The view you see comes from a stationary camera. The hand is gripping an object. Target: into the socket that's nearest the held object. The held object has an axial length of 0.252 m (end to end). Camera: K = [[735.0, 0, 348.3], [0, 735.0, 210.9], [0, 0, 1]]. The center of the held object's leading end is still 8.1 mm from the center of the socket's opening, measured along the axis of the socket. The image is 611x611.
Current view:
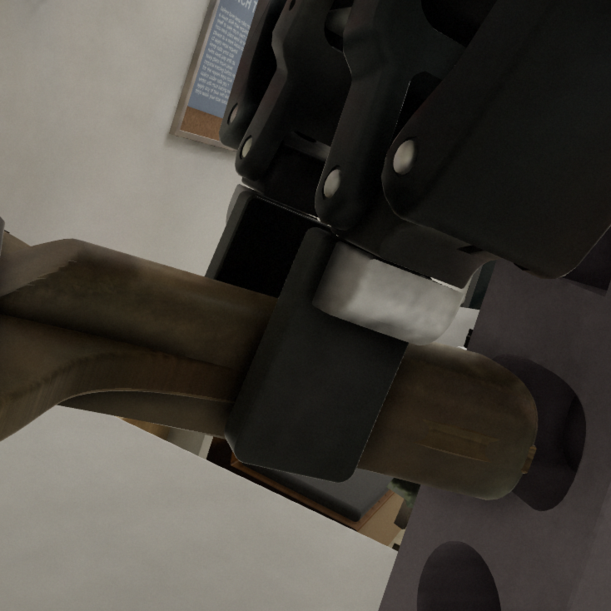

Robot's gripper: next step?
Tilt the object's rear end 4° toward the bottom of the picture and 2° to the near side, pivoting on its leading end. Shift the object 1.9 mm to the near side. Then slide it straight in.
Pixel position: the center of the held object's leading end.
[485, 424]
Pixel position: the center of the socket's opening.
[519, 427]
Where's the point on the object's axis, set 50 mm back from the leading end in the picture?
[276, 373]
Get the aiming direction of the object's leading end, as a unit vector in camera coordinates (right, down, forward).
[0.85, 0.31, 0.42]
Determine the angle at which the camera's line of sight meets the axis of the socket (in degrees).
46°
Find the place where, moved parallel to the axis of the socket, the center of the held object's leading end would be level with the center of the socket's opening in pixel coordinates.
[513, 428]
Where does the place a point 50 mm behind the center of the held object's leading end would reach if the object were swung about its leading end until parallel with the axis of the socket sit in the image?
[277, 393]
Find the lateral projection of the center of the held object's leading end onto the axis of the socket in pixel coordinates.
[491, 423]
